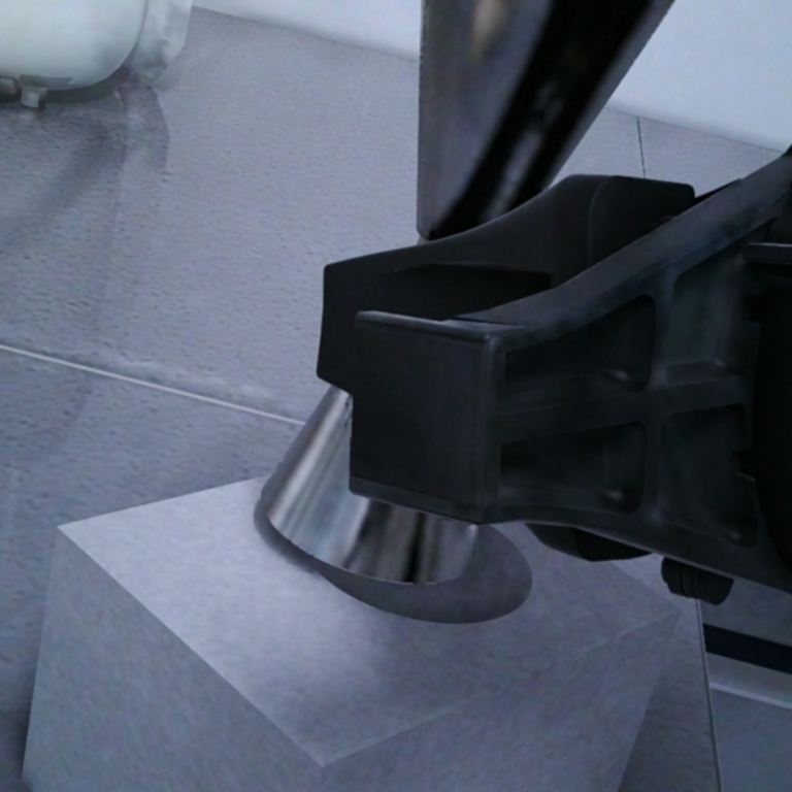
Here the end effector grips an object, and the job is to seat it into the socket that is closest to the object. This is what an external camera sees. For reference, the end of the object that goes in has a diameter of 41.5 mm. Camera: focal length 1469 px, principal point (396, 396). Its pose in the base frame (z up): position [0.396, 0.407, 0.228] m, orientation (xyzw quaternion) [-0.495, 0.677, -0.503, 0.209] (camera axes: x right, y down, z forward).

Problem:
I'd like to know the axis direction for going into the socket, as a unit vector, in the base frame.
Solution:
[0.00, 0.00, -1.00]

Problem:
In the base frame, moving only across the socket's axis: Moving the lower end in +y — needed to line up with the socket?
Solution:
No

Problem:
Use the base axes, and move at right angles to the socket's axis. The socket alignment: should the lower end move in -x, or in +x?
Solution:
-x

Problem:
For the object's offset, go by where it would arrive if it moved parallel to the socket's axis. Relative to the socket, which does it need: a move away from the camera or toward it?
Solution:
toward

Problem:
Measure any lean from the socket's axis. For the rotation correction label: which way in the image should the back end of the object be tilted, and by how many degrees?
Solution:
Left, 4°

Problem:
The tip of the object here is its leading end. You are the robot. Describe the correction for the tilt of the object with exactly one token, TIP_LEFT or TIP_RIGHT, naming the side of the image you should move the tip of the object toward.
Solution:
TIP_RIGHT

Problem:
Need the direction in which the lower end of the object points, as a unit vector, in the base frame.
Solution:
[-0.01, 0.08, -1.00]
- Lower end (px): (369, 522)
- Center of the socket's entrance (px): (416, 553)
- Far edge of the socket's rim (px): (428, 499)
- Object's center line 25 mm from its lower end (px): (408, 402)
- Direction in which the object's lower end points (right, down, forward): [-0.28, 0.89, 0.36]
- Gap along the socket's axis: 3 mm
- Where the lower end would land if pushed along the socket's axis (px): (366, 537)
